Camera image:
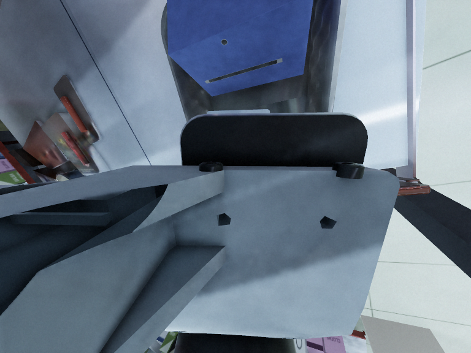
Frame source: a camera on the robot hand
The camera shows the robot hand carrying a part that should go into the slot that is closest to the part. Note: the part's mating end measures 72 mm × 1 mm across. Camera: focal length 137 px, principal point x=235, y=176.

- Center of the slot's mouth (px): x=239, y=72
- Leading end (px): x=237, y=110
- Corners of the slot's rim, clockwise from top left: x=208, y=80, x=276, y=59, x=277, y=63, x=210, y=82
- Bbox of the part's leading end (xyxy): [207, 109, 269, 111]
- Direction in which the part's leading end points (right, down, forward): [-0.01, -1.00, -0.04]
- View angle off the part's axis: 66 degrees
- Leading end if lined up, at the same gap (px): x=239, y=105
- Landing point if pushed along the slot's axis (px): x=237, y=79
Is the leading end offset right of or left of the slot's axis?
Left
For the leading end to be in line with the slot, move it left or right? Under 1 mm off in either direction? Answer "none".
Right
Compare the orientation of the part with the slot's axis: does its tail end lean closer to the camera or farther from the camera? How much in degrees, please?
0 degrees
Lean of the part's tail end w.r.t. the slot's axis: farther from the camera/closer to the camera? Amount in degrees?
0 degrees
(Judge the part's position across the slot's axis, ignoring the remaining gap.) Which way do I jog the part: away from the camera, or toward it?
toward
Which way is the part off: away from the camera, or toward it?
away
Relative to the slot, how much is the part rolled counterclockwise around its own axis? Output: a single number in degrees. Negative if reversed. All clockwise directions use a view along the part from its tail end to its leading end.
-19
